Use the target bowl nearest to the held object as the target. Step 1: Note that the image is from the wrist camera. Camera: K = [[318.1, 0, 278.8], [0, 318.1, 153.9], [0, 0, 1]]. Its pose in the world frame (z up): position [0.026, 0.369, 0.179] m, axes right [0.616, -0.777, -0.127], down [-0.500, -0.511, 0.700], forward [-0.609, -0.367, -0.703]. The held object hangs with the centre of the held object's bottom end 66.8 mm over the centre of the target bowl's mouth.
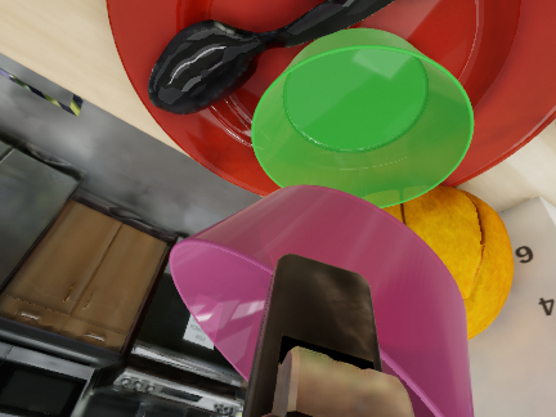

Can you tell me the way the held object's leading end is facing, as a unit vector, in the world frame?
[0.22, -0.42, -0.88]

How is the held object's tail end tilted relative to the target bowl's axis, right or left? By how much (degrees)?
26° left

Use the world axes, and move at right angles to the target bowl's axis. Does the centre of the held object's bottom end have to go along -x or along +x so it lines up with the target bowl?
+x

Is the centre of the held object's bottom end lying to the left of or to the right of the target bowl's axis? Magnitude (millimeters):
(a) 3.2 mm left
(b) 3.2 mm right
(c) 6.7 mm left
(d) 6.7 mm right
c

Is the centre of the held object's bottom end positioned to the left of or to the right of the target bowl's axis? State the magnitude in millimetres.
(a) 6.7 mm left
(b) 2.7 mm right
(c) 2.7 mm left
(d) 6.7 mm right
a

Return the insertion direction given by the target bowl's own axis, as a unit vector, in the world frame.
[0.00, 0.00, -1.00]

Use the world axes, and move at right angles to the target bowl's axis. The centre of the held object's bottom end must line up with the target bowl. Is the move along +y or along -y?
+y

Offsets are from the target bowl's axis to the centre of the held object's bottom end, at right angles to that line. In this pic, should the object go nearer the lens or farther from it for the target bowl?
Nearer

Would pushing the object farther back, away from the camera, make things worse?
Yes

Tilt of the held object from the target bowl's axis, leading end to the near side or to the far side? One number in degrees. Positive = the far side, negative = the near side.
11

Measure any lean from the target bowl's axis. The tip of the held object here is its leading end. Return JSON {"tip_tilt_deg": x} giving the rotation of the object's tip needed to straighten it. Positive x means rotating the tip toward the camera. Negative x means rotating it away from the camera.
{"tip_tilt_deg": 11}
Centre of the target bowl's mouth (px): (354, 145)
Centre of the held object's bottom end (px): (345, 269)
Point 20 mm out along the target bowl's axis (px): (356, 172)
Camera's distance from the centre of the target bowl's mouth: 18.5 cm
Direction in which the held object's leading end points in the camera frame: [0.57, -0.51, 0.64]
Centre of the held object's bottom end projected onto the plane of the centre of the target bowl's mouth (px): (343, 163)
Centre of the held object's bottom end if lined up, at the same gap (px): (361, 254)
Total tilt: 28°
